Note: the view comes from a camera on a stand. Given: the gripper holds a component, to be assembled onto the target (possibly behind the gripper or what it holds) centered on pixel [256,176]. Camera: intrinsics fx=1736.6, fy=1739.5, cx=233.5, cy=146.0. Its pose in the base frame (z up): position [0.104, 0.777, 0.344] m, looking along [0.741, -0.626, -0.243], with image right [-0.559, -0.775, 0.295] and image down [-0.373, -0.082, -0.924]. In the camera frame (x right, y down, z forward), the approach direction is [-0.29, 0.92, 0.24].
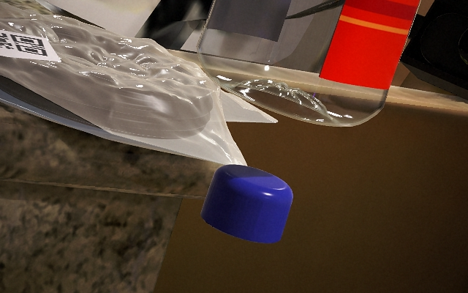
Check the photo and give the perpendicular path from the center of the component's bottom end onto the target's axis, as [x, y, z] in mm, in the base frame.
[-0.2, 0.7, 0.0]

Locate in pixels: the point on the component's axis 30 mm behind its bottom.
(307, 27)

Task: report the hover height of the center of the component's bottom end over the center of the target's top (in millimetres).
28.1 mm

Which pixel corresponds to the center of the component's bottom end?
(281, 105)

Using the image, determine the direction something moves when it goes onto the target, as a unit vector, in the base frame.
[0.00, 0.00, -1.00]

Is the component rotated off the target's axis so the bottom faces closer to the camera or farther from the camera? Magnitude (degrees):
closer, 4.5°

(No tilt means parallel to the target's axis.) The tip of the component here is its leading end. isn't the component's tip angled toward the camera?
yes

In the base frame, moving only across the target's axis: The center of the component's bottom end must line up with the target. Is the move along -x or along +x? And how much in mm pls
-x, 0.2 mm

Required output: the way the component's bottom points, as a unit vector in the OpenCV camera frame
[-0.32, 0.93, 0.17]
